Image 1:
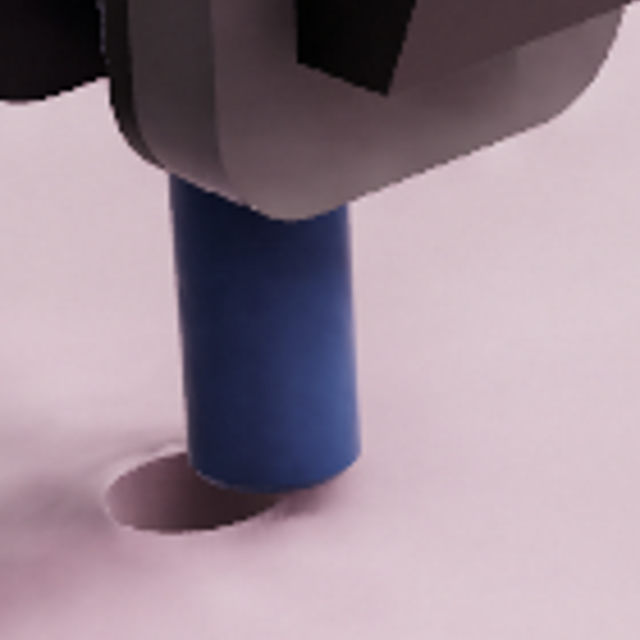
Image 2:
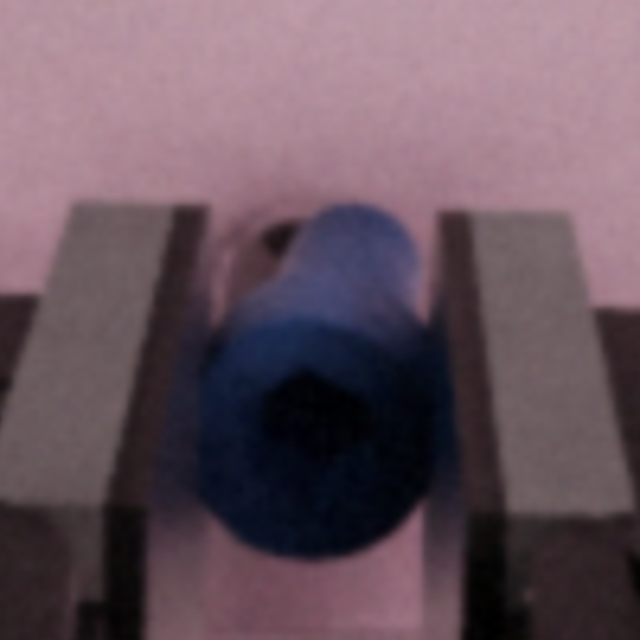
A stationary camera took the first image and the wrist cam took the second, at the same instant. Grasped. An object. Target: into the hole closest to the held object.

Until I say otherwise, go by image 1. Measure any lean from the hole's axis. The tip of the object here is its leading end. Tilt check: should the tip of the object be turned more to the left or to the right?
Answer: right
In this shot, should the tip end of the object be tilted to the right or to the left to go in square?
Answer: It should be tilted to the right.
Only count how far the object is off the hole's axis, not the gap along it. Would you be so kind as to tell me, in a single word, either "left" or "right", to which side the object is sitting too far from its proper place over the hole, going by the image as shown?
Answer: right
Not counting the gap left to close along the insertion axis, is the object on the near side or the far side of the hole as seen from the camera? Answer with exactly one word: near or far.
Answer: near
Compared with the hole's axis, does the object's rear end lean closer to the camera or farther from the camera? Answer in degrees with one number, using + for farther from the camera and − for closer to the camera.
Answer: 2
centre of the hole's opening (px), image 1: x=197, y=487
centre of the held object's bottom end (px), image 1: x=275, y=462
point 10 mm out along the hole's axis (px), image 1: x=168, y=282
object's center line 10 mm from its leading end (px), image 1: x=262, y=249
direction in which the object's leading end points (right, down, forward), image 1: [0.07, 0.89, 0.44]
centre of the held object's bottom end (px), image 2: x=354, y=267
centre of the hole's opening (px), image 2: x=300, y=292
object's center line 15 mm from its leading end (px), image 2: x=330, y=359
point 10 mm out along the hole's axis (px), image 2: x=281, y=365
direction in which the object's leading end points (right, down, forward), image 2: [0.06, -0.16, 0.98]
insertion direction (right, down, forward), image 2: [0.07, -0.23, 0.97]
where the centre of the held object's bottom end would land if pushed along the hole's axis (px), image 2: x=356, y=259
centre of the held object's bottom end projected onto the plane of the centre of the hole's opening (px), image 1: x=278, y=487
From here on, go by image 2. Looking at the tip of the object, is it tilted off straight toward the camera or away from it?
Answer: Away
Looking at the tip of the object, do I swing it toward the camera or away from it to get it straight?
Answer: Toward
